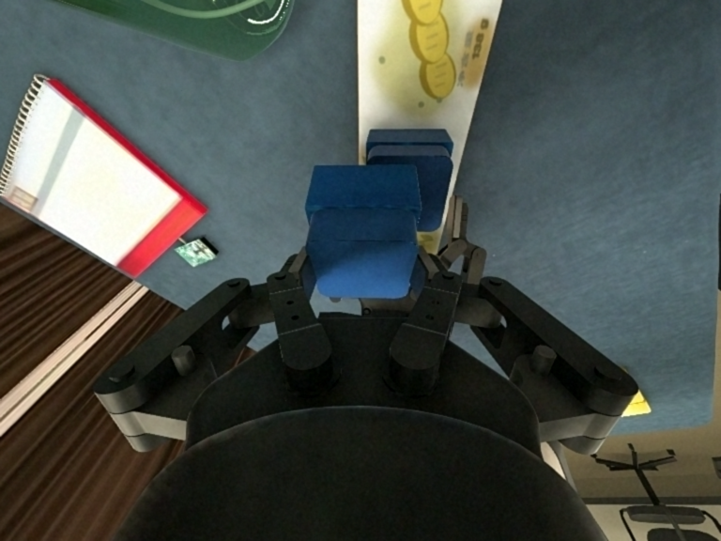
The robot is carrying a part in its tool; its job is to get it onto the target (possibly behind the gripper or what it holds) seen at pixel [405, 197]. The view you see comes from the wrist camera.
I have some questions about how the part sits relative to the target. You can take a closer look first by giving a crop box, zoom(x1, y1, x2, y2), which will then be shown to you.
zoom(190, 90, 510, 410)
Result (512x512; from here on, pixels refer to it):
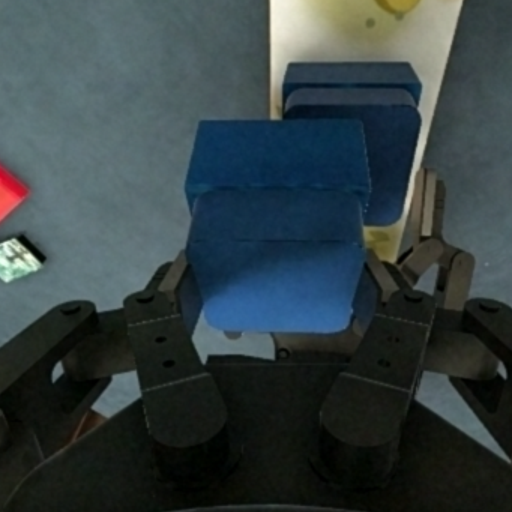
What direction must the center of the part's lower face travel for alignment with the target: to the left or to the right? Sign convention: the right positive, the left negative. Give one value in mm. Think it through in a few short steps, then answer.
Leading end at (280, 183), target at (345, 171)
Gap along the axis ≈ 10.8 mm
Pushed straight on, it lands at (282, 172)
Its miss has a component of 63.3 px to the left
Scale that way ≈ 2.16 px/mm
Offset = 63.3 / 2.16 = 29.3 mm
Answer: 29.3
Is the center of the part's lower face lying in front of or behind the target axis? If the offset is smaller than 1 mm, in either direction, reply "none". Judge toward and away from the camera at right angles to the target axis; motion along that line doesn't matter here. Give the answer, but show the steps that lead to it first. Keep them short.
Leading end at (280, 183), target at (345, 171)
Gap along the axis ≈ 10.8 mm
Pushed straight on, it lands at (282, 172)
Its miss has a component of 4.3 px away from the viewer
Scale that way ≈ 2.02 px/mm
Offset = 4.3 / 2.02 = 2.1 mm
Answer: behind
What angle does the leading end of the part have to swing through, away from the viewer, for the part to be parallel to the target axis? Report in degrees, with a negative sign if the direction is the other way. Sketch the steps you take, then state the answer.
Leading end at (280, 183)
50 mm back along its center line: (277, 273)
If it were straight, that would be at (267, 249)
The difference has a component of 26.2 px away from the viewer
At about 2.14 px/mm, that's 26.2 / 2.14 = 12.2 mm
Its back end leans asin(12.2 / 50) = 14° that way, so its leading end points toward the viewer
Answer: 14
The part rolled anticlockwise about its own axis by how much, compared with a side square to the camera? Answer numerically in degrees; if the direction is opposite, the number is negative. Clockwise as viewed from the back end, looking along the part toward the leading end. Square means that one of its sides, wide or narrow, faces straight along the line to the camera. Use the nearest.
2
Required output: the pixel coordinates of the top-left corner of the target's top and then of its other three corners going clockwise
(280, 103), (426, 104), (400, 228), (282, 224)
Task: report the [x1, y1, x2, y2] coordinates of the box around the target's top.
[280, 103, 426, 228]
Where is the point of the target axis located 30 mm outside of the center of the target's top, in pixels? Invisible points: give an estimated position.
(348, 204)
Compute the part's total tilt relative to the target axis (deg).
15 deg
